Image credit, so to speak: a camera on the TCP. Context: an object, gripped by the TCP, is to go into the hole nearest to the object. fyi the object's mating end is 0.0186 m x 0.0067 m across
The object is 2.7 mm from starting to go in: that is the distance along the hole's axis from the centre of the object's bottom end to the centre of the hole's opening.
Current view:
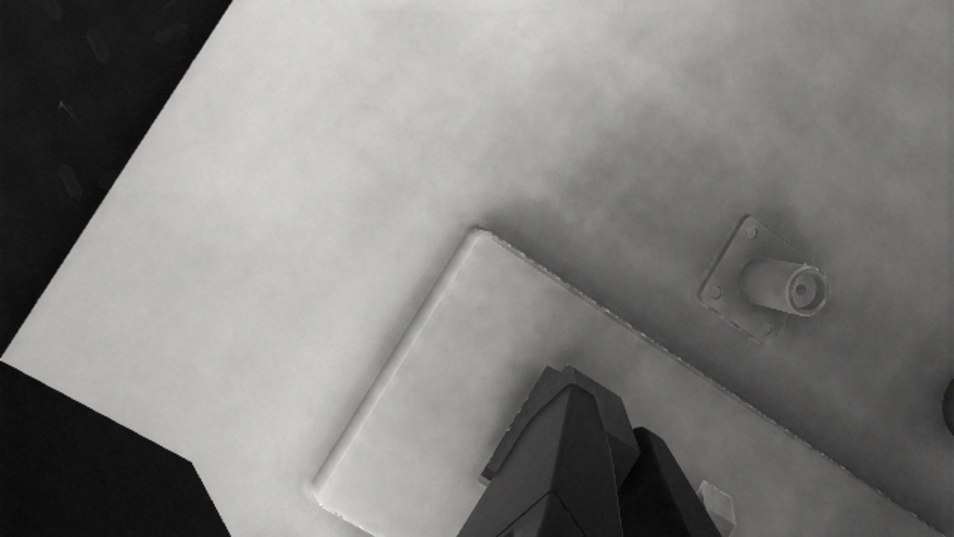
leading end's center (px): [533, 425]
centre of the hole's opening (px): [527, 438]
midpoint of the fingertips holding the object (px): [583, 427]
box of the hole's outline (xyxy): [477, 376, 576, 501]
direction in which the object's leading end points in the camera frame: [-0.30, -0.10, 0.95]
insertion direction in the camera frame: [-0.30, -0.10, 0.95]
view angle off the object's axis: 25 deg
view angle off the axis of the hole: 25 deg
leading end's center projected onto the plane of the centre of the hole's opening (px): [527, 421]

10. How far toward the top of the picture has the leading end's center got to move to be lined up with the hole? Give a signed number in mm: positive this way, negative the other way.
-2.9

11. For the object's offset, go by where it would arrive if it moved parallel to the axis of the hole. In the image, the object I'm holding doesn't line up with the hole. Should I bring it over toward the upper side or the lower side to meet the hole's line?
lower

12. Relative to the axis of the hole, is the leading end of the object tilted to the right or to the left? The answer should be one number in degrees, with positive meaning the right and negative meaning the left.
0

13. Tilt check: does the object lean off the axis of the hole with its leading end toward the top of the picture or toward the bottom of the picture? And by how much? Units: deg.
0 deg
